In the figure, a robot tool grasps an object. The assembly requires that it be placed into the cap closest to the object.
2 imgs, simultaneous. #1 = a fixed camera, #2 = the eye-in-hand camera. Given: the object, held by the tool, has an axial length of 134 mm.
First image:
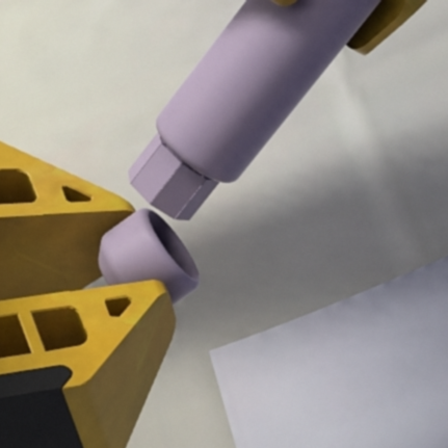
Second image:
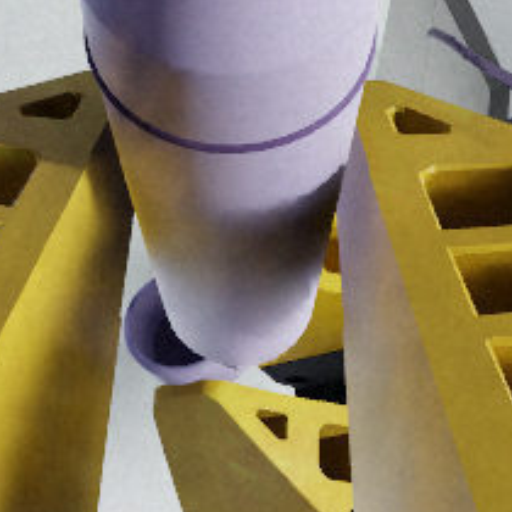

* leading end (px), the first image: (158, 195)
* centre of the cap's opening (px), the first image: (173, 245)
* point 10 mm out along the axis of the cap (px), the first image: (210, 219)
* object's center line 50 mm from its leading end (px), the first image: (302, 12)
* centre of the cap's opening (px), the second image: (179, 319)
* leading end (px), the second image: (239, 322)
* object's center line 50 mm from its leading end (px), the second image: (235, 215)
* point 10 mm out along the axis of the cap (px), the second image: (158, 297)
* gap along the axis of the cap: 5.1 mm
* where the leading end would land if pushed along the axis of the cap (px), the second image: (248, 333)
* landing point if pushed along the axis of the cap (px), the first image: (139, 209)
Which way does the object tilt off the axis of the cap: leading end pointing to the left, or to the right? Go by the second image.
left
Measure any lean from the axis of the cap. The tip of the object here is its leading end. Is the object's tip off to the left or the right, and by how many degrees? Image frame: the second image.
The left, 16°
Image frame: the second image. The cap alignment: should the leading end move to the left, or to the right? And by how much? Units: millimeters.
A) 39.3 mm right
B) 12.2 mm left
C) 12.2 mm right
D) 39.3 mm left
B
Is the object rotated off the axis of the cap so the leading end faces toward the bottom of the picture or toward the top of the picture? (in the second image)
up
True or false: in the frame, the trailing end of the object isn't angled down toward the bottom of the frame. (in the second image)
False
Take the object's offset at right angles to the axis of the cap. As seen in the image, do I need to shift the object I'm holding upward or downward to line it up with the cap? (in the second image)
upward
